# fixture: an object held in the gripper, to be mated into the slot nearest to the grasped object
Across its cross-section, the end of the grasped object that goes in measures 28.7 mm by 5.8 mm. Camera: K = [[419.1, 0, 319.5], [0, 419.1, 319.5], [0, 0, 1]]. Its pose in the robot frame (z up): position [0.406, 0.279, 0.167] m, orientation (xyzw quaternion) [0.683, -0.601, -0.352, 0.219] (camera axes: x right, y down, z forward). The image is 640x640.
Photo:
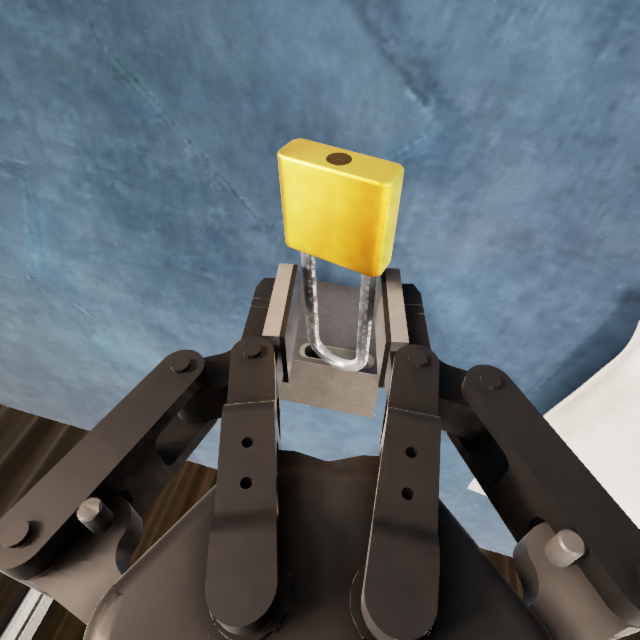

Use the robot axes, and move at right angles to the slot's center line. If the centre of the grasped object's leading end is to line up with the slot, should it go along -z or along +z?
-z
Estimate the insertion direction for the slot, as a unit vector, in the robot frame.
[-1.00, -0.02, 0.00]
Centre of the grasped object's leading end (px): [337, 365]
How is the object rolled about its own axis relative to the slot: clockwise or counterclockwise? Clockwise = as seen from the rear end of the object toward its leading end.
Clockwise
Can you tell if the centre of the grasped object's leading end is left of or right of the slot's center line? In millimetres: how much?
0.4 mm right
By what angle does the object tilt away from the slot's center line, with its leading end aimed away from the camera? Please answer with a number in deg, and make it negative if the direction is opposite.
+1
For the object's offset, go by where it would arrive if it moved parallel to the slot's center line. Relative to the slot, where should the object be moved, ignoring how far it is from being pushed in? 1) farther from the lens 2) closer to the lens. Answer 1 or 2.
1
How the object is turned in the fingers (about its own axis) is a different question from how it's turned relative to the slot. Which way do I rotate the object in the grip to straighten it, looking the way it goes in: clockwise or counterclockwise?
counterclockwise
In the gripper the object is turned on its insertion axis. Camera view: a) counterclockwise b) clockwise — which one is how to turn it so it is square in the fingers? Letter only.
a
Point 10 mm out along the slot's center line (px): [337, 341]
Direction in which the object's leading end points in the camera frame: [0.01, 0.66, 0.75]
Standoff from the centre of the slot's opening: 2.3 mm
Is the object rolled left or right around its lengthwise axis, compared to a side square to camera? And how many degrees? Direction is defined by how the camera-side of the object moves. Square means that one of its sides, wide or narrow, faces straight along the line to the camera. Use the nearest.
27 degrees left
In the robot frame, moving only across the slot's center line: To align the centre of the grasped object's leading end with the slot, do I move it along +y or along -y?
+y
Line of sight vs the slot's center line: 37 degrees
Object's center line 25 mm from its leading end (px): [338, 330]
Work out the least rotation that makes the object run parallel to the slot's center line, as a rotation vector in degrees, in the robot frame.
[0, 1, -1]
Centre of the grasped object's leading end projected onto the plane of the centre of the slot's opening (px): [336, 368]
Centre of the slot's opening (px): [336, 355]
